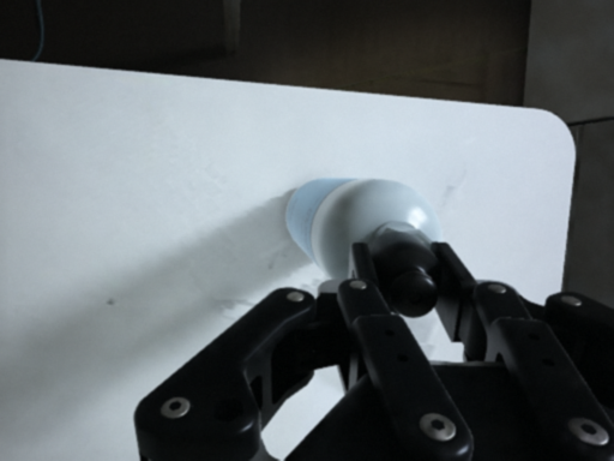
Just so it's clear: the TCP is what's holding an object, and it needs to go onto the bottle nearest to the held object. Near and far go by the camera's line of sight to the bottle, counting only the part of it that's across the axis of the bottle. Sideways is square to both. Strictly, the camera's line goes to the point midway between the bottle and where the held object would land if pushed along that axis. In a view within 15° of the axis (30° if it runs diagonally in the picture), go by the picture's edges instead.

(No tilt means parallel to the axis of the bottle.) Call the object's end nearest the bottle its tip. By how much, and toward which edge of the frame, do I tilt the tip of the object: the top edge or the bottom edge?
10° toward the bottom edge
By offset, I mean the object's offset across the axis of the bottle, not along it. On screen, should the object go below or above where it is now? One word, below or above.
above
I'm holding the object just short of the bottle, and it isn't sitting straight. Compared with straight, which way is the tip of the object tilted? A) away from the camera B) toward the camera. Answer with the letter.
A
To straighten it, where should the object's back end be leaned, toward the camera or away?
It should be leaned away from the camera.
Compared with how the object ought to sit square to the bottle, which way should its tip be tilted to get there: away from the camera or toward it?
Toward it
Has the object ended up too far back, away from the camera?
No
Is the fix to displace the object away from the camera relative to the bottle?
Yes
